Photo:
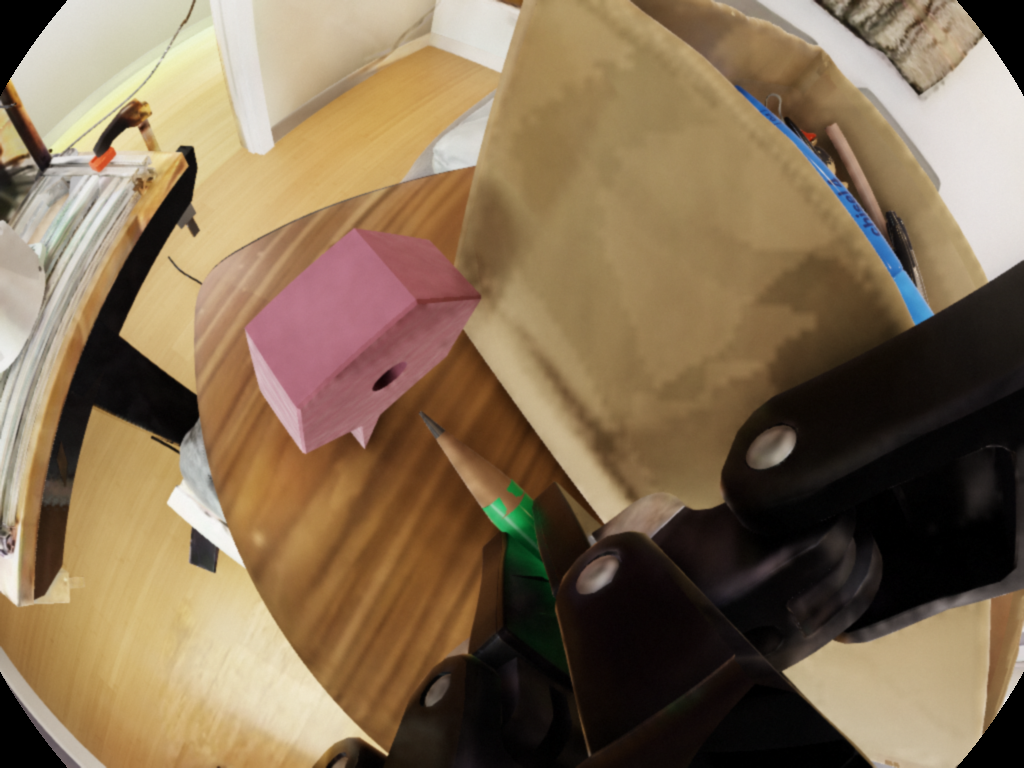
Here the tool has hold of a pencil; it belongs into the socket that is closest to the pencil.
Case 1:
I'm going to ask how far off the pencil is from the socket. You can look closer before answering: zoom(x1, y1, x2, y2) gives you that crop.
zoom(320, 320, 520, 520)
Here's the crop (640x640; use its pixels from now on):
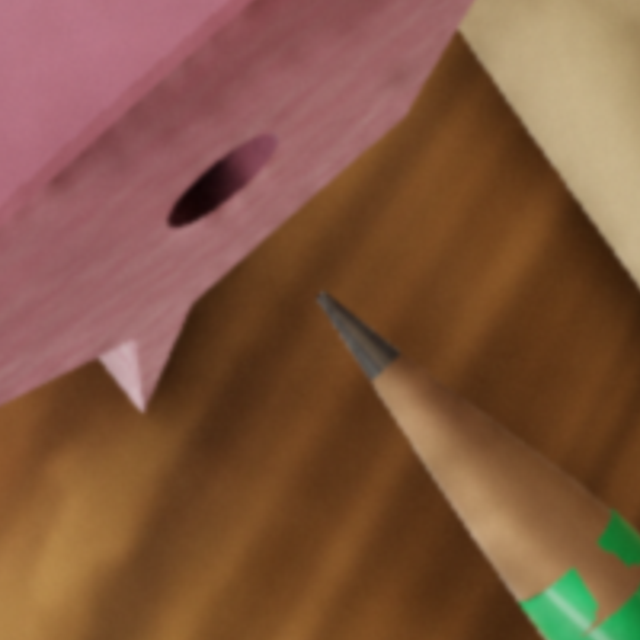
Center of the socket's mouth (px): (223, 181)
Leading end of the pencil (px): (319, 293)
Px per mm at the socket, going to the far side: 4.4
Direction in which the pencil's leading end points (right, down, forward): [-0.68, -0.73, -0.02]
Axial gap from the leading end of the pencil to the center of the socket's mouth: 8.6 mm
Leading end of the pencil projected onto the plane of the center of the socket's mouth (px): (230, 186)
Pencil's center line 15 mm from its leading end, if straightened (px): (485, 485)
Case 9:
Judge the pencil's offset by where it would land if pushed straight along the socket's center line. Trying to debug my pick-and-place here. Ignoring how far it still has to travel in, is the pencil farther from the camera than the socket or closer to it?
Farther
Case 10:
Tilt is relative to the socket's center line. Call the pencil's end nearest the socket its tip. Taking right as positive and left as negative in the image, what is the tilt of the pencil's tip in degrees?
-2°
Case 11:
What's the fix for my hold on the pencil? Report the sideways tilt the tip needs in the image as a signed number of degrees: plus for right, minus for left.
2°
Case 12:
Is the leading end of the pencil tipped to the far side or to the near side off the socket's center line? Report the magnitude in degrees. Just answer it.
4° to the near side
